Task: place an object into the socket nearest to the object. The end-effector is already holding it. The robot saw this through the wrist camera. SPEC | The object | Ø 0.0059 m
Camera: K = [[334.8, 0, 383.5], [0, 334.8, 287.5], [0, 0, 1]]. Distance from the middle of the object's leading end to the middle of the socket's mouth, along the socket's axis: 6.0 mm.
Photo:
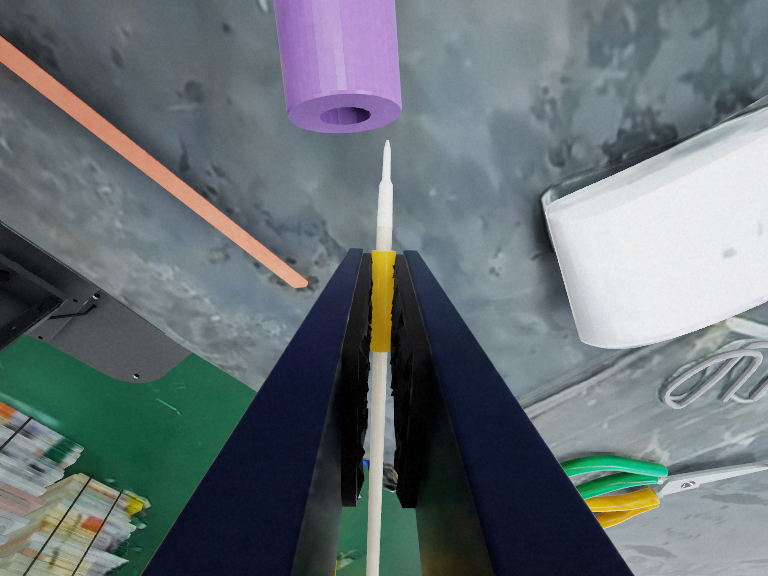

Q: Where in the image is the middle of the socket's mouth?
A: [345, 116]
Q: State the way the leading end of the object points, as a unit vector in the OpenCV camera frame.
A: [0.04, -0.98, -0.19]
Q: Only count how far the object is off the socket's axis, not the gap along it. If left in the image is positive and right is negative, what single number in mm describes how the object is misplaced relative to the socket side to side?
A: -9.4 mm
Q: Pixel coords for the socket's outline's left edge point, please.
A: [319, 118]
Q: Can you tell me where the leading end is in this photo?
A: [387, 140]
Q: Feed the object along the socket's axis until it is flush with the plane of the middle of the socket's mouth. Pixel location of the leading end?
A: [385, 113]
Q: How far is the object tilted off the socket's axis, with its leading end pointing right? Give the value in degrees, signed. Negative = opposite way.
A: 7
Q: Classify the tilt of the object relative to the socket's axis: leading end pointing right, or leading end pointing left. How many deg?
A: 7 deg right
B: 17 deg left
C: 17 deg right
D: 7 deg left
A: A
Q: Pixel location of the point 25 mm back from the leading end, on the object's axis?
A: [383, 246]
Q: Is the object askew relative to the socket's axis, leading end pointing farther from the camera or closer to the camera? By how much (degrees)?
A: 1 deg closer
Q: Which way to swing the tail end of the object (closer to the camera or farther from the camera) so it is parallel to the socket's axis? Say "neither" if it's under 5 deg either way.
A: neither
